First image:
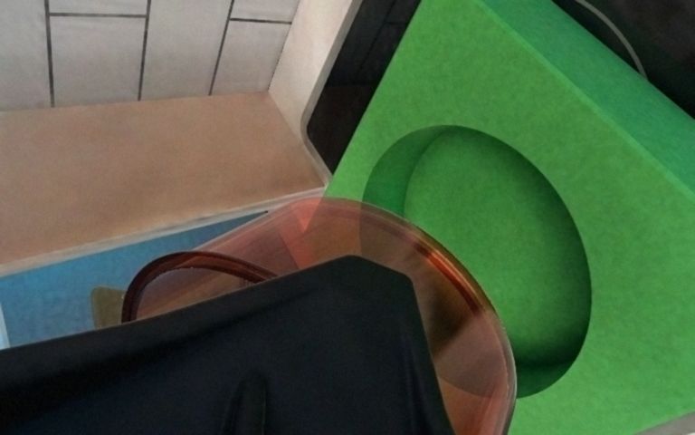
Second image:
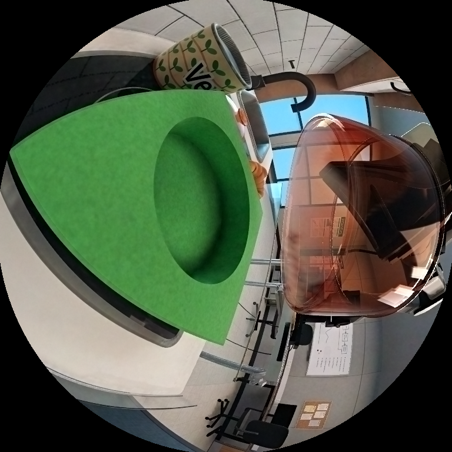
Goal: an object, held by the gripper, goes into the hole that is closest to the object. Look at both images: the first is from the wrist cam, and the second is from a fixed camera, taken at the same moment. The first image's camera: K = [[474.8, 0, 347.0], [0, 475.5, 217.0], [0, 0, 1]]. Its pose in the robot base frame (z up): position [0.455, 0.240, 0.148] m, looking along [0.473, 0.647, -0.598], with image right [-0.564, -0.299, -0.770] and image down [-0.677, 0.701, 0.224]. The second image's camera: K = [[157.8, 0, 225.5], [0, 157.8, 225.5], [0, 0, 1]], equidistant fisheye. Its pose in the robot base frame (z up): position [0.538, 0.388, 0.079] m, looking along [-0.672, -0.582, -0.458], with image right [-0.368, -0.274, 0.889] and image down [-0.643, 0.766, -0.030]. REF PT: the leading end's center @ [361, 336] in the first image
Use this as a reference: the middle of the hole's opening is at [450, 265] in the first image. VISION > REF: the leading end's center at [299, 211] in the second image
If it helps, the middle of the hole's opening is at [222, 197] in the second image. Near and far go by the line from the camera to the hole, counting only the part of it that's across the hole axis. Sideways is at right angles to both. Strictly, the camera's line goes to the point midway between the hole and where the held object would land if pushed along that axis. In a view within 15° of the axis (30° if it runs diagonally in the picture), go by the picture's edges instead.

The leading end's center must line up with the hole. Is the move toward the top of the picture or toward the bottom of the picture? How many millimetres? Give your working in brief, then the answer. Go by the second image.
Leading end at [299, 211], hole at [222, 197]
Gap along the axis ≈ 36.1 mm
Pushed straight in, it lands at [222, 215]
Its miss has a component of 17.7 px toward the bottom of the picture
Scale that way ≈ 2.03 px/mm
Offset = 17.7 / 2.03 = 8.7 mm
Answer: Up, 8.7 mm
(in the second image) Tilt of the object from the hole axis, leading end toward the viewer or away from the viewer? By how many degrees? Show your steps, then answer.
If it were straight, the object would be seen about 90° from end-on
It's seen about 106° from end-on
Its rear end leans 106 - 90 = 16° away from the viewer, so its leading end points toward the viewer
Answer: Toward, 16°
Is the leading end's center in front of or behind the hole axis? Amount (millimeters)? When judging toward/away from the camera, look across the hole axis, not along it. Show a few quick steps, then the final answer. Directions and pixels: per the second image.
The second image: leading end at [299, 211], hole at [222, 197]
The first image: leading end at [361, 336], hole at [450, 265]
Let g be the gap along the axis, d the offset away from the second image's camera, and s the offset downward in the second image
s ≈ 8.7 mm
In the second image it looks 30.7 mm out along the axis: 0.89 g + 0.46 d - 0.03 s = 30.7
In the first image it looks 28.4 mm out along the axis: 0.69 g - 0.69 d + 0.22 s = 28.4
Solving: g = 36.0 mm, d = -2.4 mm
Answer: In front, 2.4 mm
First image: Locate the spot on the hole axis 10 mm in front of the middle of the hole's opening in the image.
[427, 275]
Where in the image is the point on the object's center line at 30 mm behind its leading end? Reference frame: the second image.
[356, 221]
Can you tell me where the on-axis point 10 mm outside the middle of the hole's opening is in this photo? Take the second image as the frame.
[241, 195]
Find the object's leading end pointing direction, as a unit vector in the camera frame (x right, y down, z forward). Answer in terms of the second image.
[-0.98, -0.13, 0.18]
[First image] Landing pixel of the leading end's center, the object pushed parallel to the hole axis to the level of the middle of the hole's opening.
[450, 292]
